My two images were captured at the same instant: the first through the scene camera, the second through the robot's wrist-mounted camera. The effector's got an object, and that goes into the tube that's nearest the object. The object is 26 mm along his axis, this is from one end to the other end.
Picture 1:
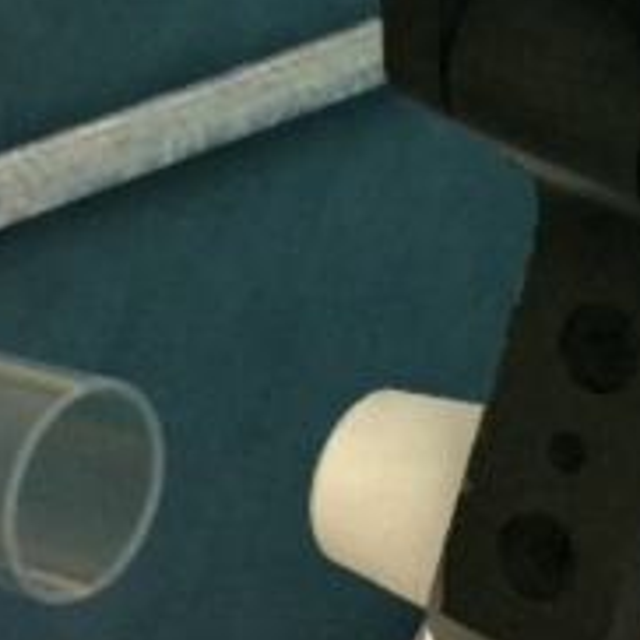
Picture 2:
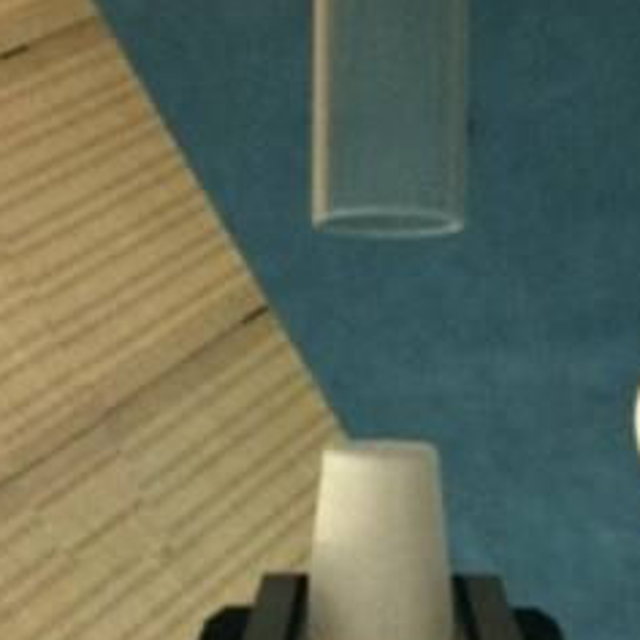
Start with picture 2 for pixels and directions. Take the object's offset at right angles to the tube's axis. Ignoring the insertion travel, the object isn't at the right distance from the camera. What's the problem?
It's too close to the camera.
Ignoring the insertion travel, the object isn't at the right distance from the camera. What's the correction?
Move it farther from the camera.
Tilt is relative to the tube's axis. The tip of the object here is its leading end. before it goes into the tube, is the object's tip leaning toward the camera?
yes
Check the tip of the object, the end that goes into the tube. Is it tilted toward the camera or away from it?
Toward the camera
